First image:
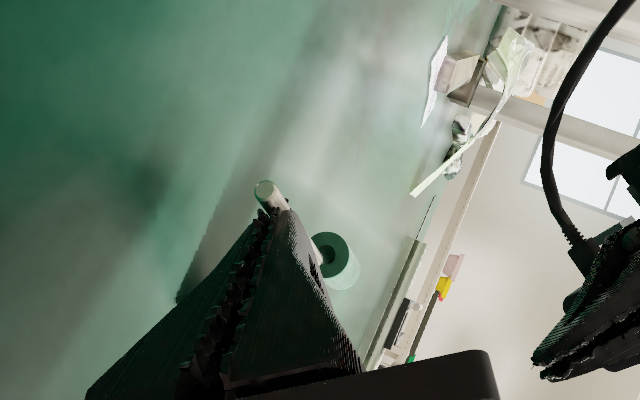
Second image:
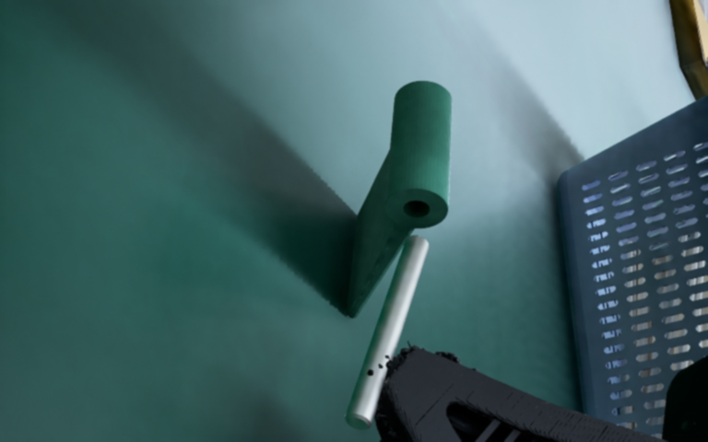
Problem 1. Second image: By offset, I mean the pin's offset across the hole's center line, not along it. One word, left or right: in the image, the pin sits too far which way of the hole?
right
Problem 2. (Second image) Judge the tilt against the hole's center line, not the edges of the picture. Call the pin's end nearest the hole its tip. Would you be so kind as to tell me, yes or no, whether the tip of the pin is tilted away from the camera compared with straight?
Yes
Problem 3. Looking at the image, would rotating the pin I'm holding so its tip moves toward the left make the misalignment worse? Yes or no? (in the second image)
No
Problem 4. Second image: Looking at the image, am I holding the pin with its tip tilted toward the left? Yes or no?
No
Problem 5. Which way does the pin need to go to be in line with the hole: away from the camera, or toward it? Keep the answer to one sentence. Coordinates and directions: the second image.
It needs to go toward the camera.
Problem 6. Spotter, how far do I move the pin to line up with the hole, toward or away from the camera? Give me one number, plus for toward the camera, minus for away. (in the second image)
+4 mm
